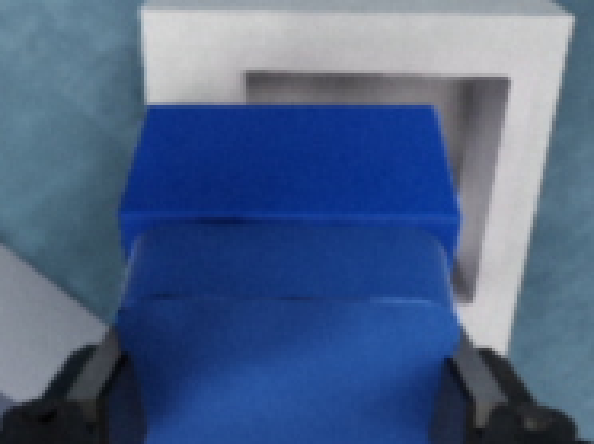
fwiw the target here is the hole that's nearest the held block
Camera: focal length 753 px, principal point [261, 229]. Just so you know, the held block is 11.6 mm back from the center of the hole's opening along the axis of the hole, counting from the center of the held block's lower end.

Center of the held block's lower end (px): [288, 214]
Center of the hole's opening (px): [364, 196]
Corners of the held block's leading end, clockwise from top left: [145, 102], [436, 104], [405, 305], [172, 301]
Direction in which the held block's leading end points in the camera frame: [0.04, -0.66, 0.75]
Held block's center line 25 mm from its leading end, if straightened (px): [288, 266]

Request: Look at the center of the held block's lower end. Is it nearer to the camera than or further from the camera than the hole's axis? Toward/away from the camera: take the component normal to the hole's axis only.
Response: Nearer

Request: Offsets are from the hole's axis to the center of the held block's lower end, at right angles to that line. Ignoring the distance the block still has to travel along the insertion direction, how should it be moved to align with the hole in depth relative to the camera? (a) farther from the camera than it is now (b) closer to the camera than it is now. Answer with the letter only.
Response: a

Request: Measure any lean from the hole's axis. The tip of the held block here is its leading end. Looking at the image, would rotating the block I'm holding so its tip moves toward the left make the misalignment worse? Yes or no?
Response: No

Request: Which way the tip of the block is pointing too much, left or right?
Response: It points too much to the right.

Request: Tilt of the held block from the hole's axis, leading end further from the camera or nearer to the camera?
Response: Nearer
